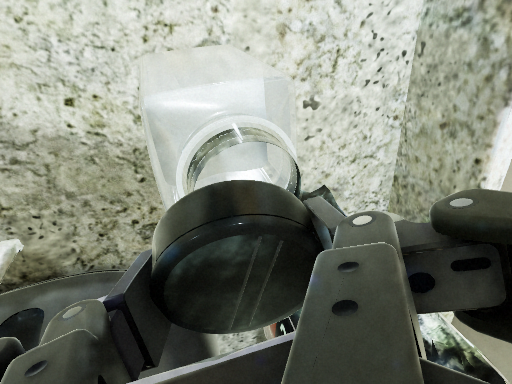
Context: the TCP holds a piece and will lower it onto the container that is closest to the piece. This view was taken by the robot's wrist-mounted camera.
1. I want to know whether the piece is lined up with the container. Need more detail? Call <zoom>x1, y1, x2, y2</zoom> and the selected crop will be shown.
<zoom>0, 104, 280, 384</zoom>
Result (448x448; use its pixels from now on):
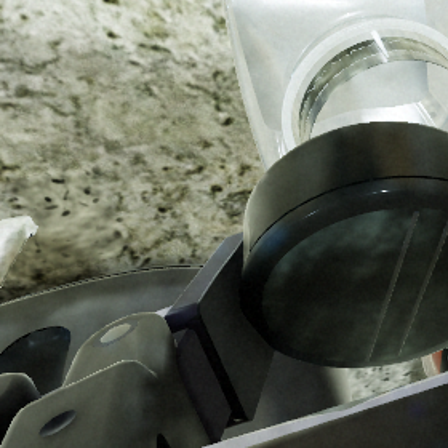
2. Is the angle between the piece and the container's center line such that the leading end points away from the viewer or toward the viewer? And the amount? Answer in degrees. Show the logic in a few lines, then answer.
Leading end at [375, 220]
10 mm back along its center line: [381, 255]
If it were straight, that would be at [386, 250]
The difference has a component of 3.7 px away from the viewer
At about 3.6 px/mm, that's 3.7 / 3.6 = 1.0 mm
Its tail end leans asin(1.0 / 10) = 6° that way, so its leading end points toward the viewer
Answer: 6° toward
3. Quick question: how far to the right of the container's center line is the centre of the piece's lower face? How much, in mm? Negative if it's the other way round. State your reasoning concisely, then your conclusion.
Leading end at [375, 220], container at [399, 144]
Gap along the axis ≈ 23.0 mm
Pushed straight on, it lands at [353, 165]
Its miss has a component of 49.7 px to the left
Scale that way ≈ 3.93 px/mm
Offset = 49.7 / 3.93 = 12.6 mm
Answer: -12.6
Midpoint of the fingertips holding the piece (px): [380, 225]
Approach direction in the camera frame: [-0.29, -0.48, 0.83]
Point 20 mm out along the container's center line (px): [423, 188]
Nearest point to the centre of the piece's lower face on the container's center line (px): [427, 195]
